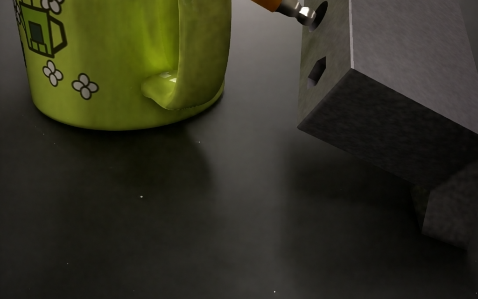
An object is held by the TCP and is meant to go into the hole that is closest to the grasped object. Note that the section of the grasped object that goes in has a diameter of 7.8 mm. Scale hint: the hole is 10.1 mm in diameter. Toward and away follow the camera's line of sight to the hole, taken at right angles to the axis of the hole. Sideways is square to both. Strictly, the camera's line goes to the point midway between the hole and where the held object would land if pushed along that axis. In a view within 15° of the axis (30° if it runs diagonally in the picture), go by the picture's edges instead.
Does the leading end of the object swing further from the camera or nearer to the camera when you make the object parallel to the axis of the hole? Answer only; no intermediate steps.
Further
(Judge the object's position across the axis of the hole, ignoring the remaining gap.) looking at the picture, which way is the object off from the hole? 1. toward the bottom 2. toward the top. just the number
1
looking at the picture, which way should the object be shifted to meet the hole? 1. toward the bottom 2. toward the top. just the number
2
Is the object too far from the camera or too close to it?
Too close to the camera, by 5 mm.
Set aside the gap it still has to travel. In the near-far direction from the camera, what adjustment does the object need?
Move it farther from the camera.
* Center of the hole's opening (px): (318, 16)
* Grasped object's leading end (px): (312, 20)
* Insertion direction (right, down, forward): [0.88, 0.39, 0.28]
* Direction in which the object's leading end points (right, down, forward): [0.87, 0.44, 0.20]
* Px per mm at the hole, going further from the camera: 1.0
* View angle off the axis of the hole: 72 degrees
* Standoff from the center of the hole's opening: 2 mm
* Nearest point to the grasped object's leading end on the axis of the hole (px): (311, 12)
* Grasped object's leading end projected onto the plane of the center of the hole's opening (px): (320, 23)
